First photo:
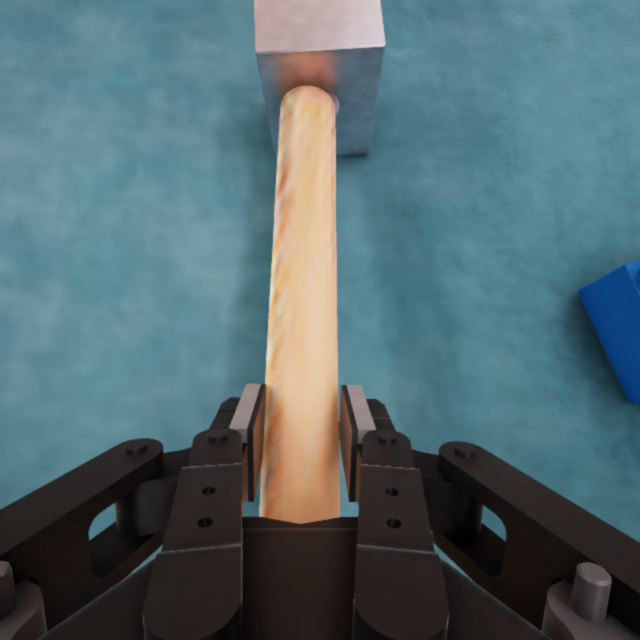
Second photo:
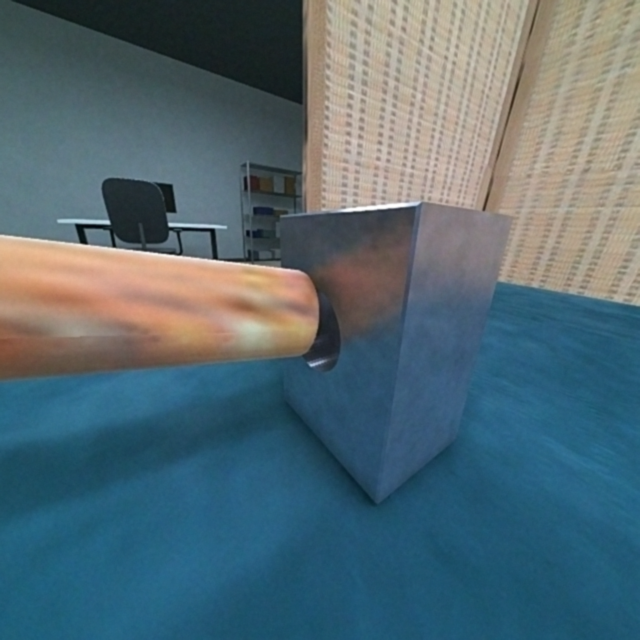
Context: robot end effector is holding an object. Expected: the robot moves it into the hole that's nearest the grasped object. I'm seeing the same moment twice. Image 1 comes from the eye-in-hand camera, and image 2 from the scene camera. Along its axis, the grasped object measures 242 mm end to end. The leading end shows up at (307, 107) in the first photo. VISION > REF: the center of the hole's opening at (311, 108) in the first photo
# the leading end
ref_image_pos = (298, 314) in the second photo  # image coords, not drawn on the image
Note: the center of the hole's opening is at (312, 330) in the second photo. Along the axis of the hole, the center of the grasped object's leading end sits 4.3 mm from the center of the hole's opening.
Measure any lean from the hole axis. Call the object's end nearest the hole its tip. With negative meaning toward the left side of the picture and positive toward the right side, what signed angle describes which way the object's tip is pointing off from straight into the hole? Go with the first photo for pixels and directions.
+4°
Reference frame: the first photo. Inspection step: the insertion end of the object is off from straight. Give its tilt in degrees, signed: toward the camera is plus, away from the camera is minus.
-9°
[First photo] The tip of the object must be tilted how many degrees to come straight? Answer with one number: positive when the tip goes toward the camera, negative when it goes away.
+9°
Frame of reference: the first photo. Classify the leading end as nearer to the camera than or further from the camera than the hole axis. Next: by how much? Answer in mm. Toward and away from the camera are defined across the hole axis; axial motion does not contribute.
Nearer, 6 mm
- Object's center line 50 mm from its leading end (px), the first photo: (306, 191)
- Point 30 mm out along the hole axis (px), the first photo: (314, 161)
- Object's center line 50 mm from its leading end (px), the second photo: (74, 310)
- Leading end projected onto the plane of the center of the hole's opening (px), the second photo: (310, 311)
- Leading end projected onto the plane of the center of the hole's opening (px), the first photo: (307, 100)
